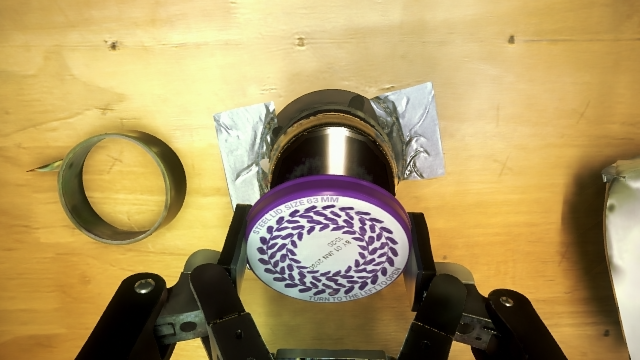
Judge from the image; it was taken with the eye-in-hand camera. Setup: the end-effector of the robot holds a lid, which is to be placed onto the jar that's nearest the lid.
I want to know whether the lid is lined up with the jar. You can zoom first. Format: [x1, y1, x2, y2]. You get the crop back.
[180, 40, 500, 360]
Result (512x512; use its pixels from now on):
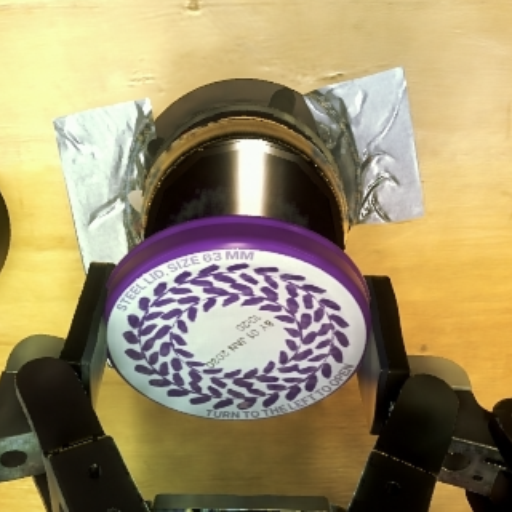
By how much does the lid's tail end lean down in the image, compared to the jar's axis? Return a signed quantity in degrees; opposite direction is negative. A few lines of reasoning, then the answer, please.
Leading end at (236, 315)
10 mm back along its center line: (236, 346)
If it were straight, that would be at (235, 326)
The difference has a component of 21.6 px down in the image
At about 4.07 px/mm, that's 21.6 / 4.07 = 5.3 mm
Its tail end leans asin(5.3 / 10) = 32° that way, so its leading end points up in the image
=> 32
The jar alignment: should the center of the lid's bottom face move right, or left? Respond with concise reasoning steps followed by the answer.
Leading end at (236, 315), jar at (244, 241)
Gap along the axis ≈ 37.8 mm
Pushed straight on, it lands at (236, 281)
Its miss has a component of 7.5 px left
Scale that way ≈ 3.35 px/mm
Offset = 7.5 / 3.35 = 2.2 mm
=> right
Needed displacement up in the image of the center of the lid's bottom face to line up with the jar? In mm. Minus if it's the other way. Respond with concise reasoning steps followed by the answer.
Leading end at (236, 315), jar at (244, 241)
Gap along the axis ≈ 37.8 mm
Pushed straight on, it lands at (236, 281)
Its miss has a component of 40.0 px down in the image
Scale that way ≈ 3.29 px/mm
Offset = 40.0 / 3.29 = 12.2 mm
=> 12.2
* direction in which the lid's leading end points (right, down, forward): [0.01, -0.65, 0.76]
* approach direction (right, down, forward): [0.02, -0.15, 0.99]
